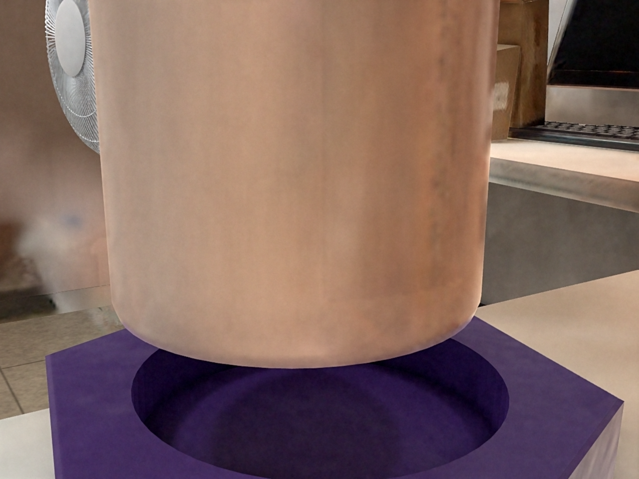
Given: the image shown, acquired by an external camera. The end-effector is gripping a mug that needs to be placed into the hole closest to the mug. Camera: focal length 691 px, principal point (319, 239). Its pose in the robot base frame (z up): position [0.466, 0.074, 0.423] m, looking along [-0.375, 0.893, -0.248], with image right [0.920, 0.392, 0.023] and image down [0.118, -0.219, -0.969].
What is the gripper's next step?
Shift the mug 5.6 mm to the right and 3.0 mm nearer to the camera. Then push it straight in.
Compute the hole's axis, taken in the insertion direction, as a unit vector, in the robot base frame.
[0.00, 0.00, -1.00]
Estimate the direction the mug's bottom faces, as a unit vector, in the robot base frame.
[0.02, 0.01, -1.00]
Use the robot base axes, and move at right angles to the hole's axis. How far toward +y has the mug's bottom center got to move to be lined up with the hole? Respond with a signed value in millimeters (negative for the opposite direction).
-0.5
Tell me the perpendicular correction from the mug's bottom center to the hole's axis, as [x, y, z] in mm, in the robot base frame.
[6.4, -0.5, 0.0]
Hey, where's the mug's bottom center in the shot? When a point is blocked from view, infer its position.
(297, 298)
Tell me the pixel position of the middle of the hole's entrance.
(320, 375)
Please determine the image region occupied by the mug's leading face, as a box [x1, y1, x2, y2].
[117, 252, 474, 374]
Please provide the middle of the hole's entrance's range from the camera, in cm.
16.4 cm
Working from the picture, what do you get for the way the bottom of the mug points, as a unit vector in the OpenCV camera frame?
[0.00, 0.97, 0.25]
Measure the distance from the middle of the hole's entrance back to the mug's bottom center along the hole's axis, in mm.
17.7 mm
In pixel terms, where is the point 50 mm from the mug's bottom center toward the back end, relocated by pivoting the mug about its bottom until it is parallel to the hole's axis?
(301, 76)
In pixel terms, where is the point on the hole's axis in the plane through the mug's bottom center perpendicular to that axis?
(322, 303)
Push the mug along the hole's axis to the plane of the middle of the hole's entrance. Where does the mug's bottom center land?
(296, 369)
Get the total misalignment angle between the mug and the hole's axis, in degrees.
1°
